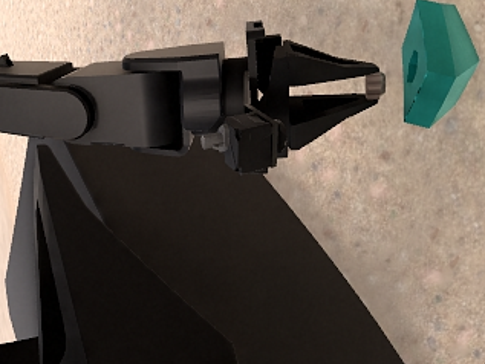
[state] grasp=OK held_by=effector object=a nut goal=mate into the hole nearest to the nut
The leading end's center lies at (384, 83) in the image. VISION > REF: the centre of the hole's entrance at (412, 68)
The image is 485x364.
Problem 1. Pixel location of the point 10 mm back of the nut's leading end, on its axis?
(372, 84)

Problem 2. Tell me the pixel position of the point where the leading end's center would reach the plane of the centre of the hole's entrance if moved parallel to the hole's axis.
(407, 89)

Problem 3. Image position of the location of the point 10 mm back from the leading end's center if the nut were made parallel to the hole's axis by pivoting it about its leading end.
(373, 80)

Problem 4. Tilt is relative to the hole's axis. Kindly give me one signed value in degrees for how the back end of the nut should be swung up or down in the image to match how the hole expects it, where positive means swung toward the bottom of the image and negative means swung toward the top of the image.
-14°

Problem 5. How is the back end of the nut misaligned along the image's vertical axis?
Tilted down

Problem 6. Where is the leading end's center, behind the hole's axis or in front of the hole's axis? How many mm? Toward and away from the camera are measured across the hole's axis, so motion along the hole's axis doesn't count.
Hard to tell from this view: somewhere between 6.0 mm in front and 13.0 mm behind. I'd look again from closer, or from another side.
